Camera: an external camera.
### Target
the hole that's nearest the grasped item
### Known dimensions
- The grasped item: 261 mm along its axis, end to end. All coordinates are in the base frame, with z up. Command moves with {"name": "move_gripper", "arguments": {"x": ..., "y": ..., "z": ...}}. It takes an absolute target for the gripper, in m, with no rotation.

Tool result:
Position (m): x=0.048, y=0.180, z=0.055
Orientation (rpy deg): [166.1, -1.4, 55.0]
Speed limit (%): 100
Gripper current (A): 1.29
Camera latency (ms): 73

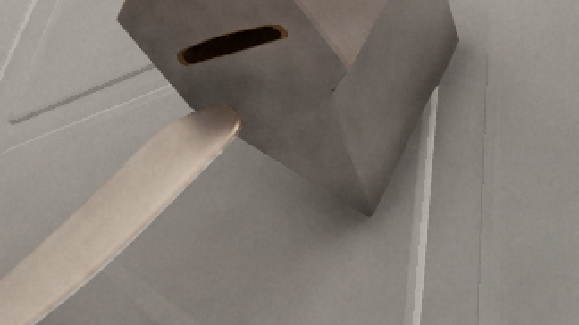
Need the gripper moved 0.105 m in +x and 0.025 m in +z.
{"name": "move_gripper", "arguments": {"x": 0.153, "y": 0.180, "z": 0.080}}
